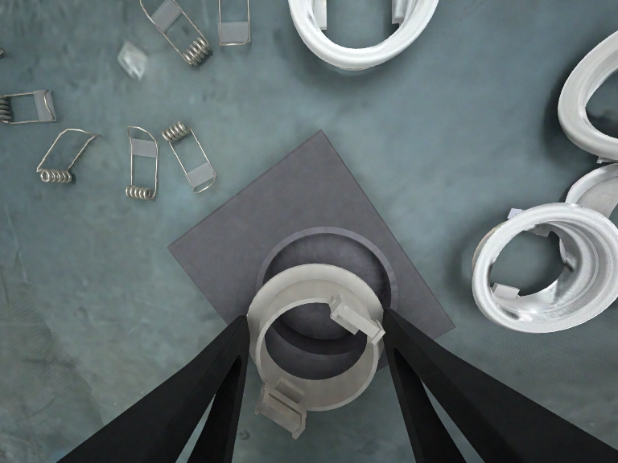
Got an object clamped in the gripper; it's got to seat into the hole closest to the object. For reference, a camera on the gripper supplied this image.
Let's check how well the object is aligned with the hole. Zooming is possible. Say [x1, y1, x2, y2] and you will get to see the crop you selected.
[180, 153, 490, 463]
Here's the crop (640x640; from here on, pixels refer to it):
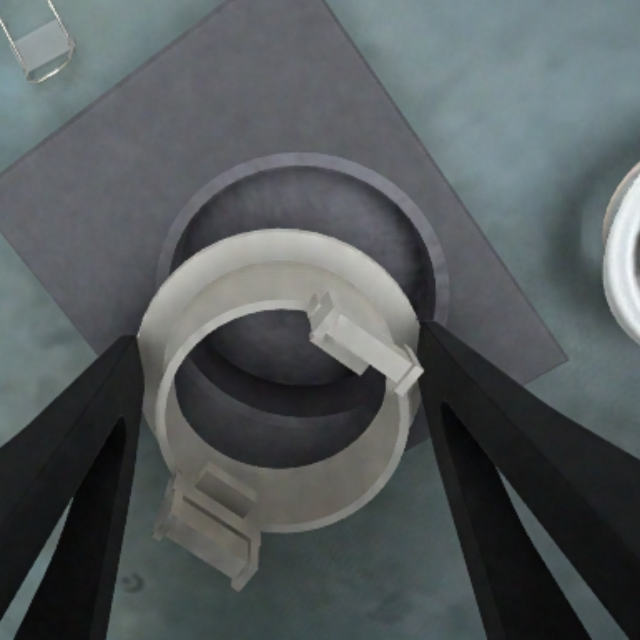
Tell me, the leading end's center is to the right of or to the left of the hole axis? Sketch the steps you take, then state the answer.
Leading end at (279, 366), hole at (299, 296)
Gap along the axis ≈ 14.6 mm
Pushed straight in, it lands at (282, 333)
Its miss has a component of 15.1 px to the left
Scale that way ≈ 4.15 px/mm
Offset = 15.1 / 4.15 = 3.6 mm
Answer: left
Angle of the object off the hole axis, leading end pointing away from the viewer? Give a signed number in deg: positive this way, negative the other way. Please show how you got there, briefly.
If it were straight, the object would be seen about 31° from end-on
It's seen about 30° from end-on
Its tail end leans 31 - 30 = 1° toward the viewer, so its leading end points away from the viewer
Answer: 1
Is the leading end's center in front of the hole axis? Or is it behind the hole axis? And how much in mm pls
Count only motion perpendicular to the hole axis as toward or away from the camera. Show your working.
Leading end at (279, 366), hole at (299, 296)
Gap along the axis ≈ 14.6 mm
Pushed straight in, it lands at (282, 333)
Its miss has a component of 37.9 px away from the viewer
Scale that way ≈ 3.87 px/mm
Offset = 37.9 / 3.87 = 9.8 mm
Answer: 9.8 mm behind
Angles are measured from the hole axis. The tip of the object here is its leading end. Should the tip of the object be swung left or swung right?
It should be swung right.
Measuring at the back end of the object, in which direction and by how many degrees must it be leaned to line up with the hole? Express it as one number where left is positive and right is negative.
+4°
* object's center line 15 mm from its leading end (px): (282, 410)
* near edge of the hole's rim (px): (306, 165)
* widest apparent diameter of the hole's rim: 268 px
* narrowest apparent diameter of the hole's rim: 250 px
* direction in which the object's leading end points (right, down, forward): [0.00, -0.14, 0.99]
